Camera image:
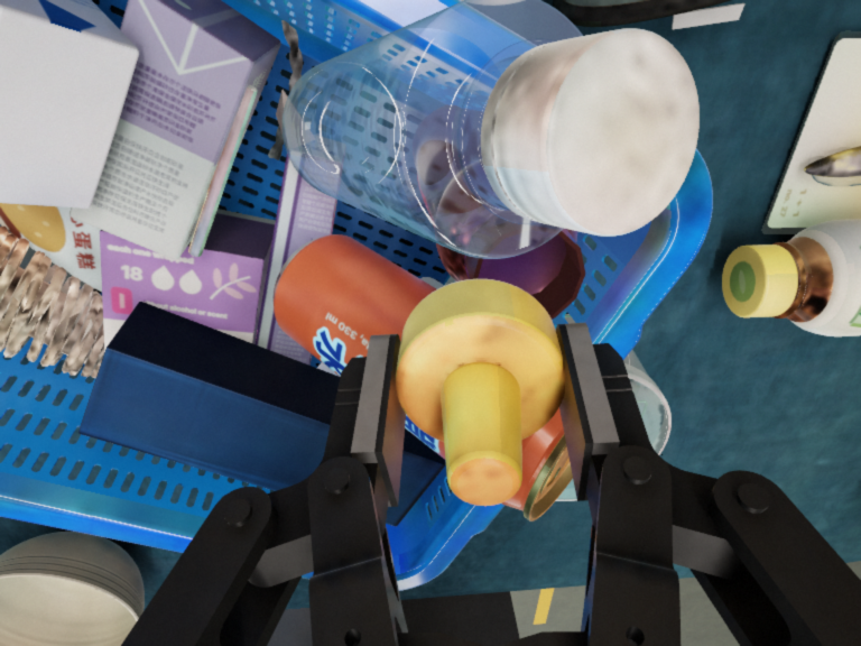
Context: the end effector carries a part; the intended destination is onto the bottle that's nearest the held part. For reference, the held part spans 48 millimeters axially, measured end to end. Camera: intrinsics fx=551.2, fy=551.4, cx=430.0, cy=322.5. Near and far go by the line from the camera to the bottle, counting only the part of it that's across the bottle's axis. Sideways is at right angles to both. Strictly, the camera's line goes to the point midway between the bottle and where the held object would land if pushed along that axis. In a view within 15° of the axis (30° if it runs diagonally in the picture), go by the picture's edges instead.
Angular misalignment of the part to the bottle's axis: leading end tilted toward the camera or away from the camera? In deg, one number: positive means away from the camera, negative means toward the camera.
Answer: 3.0

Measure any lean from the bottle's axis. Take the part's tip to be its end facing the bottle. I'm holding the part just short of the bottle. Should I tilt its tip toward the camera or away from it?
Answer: Toward the camera.

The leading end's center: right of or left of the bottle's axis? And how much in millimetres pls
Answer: Left, 19.9 mm

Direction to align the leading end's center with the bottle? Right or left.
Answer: Right
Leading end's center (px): (478, 344)
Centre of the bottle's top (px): (529, 279)
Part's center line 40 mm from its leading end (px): (483, 454)
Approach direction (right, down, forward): [-0.08, -0.54, 0.84]
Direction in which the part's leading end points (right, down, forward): [0.04, -0.53, 0.84]
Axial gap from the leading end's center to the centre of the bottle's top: 27.3 mm
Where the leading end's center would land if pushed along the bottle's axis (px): (464, 293)
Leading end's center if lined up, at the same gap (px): (552, 328)
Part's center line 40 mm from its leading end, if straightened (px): (507, 455)
